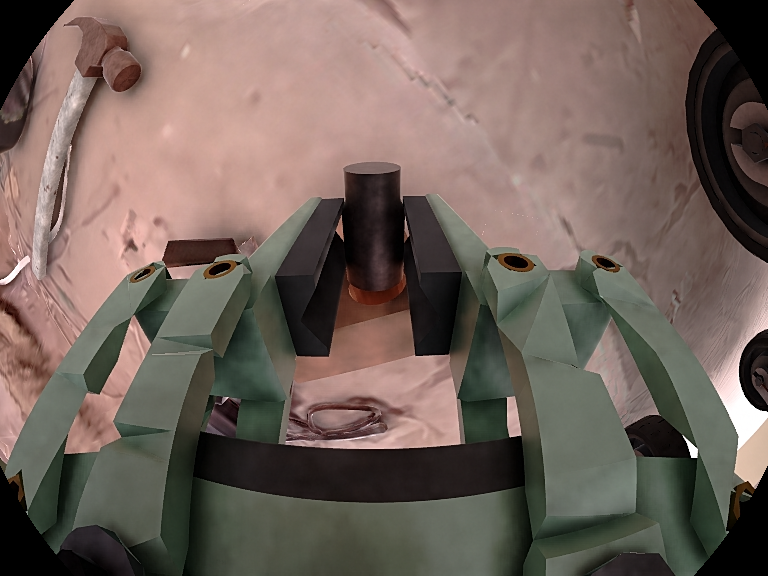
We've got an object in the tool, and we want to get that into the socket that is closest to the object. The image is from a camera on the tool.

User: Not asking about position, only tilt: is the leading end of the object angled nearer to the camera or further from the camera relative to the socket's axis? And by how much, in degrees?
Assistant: nearer, 6°
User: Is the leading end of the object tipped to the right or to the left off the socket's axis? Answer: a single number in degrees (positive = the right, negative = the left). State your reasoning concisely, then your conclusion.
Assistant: Leading end at (375, 274)
30 mm back along its center line: (372, 192)
If it were straight, that would be at (353, 199)
The difference has a component of 20.4 px to the right
At about 3.35 px/mm, that's 20.4 / 3.35 = 6.1 mm
Its back end leans asin(6.1 / 30) = 12° that way, so its leading end points to the left
Answer: -12
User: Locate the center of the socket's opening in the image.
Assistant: (377, 283)
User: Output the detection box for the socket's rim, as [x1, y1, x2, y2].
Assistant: [348, 263, 406, 304]
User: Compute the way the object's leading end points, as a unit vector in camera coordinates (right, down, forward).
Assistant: [0.01, 0.81, 0.59]
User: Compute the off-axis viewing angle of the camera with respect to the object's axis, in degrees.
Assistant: 56°
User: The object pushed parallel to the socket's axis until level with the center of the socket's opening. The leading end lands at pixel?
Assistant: (377, 282)
